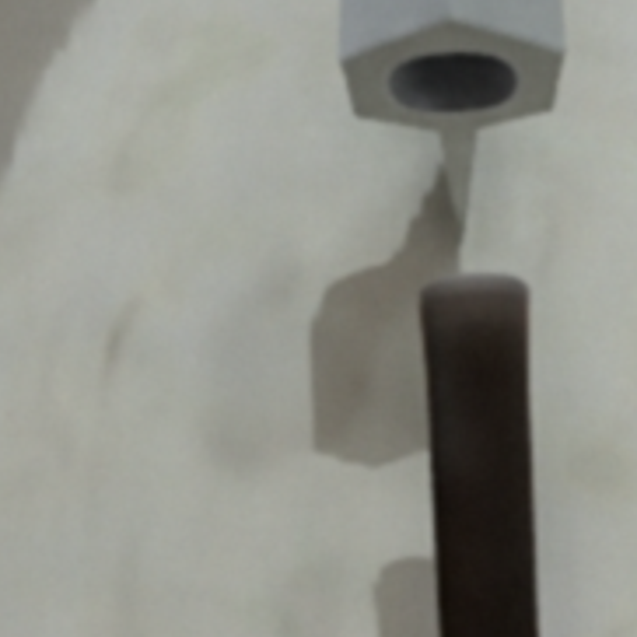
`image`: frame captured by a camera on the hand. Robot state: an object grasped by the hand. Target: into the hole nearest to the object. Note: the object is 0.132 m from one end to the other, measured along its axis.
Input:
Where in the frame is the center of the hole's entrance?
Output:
(453, 84)

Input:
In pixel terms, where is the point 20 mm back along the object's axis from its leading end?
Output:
(481, 468)

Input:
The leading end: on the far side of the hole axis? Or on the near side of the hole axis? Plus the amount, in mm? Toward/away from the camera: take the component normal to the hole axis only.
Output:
0 mm

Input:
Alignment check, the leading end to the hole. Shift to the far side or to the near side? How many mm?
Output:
0 mm

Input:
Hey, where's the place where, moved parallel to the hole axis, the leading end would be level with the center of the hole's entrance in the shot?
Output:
(468, 83)

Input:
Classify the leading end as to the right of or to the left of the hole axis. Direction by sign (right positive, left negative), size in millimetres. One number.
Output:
2

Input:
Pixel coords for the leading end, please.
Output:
(473, 282)

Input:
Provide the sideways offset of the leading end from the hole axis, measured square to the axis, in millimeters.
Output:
2
